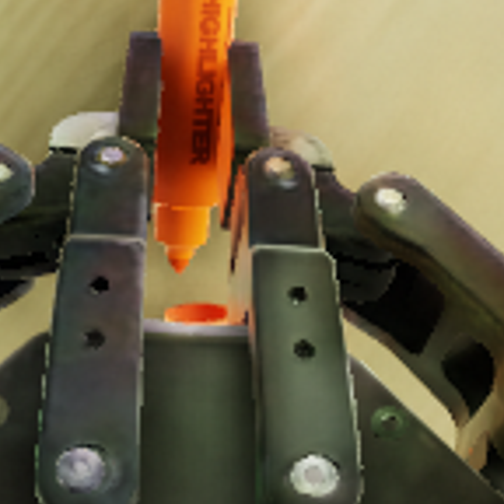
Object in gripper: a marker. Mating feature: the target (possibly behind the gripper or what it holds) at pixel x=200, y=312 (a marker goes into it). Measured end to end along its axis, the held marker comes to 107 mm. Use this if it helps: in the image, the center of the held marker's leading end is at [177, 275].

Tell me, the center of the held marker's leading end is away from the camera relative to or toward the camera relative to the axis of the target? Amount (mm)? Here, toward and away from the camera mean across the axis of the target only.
Hard to tell from this view: probably between 9 mm toward and 2 mm away. A closer look or another angle would help.
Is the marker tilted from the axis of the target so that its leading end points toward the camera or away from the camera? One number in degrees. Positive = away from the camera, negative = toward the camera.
+5
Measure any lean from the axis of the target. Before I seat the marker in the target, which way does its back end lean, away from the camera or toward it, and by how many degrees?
Toward the camera, by 5 degrees.
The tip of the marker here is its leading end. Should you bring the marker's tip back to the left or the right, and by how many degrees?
The right, 5°
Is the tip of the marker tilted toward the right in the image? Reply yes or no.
no
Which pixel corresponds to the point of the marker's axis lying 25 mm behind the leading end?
[185, 168]
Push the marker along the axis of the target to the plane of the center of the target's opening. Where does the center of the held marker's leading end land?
[178, 313]
